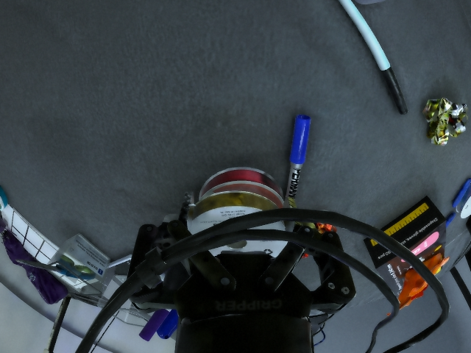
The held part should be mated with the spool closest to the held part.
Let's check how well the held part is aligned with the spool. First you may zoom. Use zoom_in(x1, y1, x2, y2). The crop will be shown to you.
zoom_in(150, 120, 350, 320)
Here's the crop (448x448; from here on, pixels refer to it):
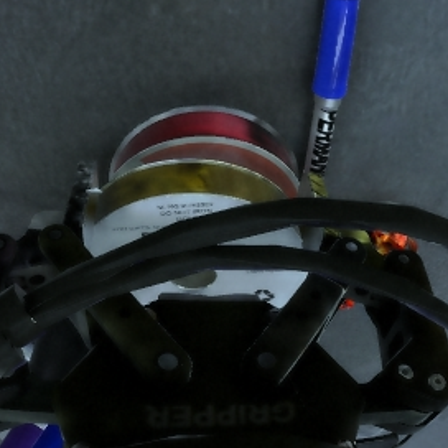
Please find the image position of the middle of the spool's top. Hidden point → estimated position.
(203, 221)
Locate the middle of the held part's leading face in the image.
(191, 240)
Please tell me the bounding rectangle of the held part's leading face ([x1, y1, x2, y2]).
[83, 157, 298, 298]
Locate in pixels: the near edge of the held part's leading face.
(191, 157)
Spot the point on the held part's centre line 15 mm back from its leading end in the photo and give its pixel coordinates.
(190, 266)
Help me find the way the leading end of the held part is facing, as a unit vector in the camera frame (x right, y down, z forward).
[0.01, -0.59, 0.80]
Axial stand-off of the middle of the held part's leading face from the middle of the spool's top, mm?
13 mm
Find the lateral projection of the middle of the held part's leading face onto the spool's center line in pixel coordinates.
(203, 242)
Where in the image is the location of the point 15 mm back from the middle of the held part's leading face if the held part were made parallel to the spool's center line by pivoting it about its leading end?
(190, 265)
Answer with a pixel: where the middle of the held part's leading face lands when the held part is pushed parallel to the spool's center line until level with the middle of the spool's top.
(191, 219)
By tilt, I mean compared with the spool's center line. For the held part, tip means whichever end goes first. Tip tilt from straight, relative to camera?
2° toward the camera.
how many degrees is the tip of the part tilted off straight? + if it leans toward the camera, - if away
+2°
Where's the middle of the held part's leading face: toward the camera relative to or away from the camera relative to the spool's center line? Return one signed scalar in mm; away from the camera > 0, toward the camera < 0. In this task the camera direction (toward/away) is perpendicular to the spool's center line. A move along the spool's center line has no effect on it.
-1
